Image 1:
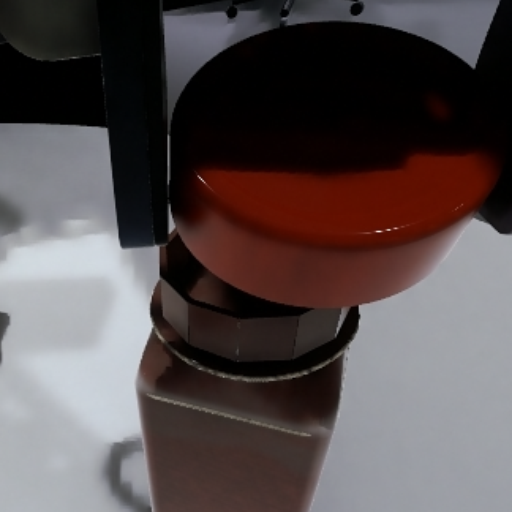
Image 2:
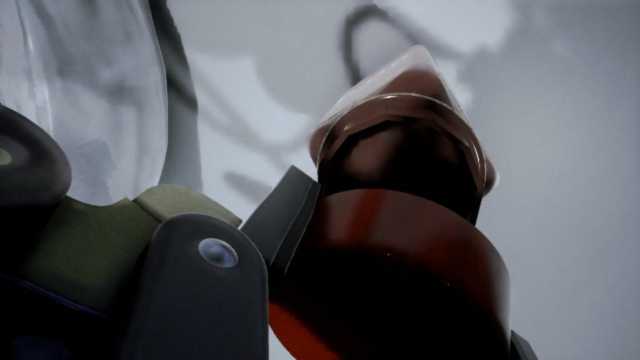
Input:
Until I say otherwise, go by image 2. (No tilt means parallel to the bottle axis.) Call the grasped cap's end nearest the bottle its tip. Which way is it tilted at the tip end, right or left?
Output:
right
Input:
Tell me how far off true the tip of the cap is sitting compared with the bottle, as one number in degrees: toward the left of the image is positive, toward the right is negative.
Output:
-9°
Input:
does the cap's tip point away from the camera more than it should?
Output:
no
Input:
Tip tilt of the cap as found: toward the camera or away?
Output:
As found, the tip is tilted 14° toward the camera.
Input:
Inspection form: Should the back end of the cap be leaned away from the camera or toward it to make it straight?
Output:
The back end should be leaned 14° toward the camera.
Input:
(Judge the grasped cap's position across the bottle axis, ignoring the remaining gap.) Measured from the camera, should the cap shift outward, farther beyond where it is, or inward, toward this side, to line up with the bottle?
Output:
Inward
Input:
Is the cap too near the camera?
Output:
No
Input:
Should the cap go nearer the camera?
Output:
Yes
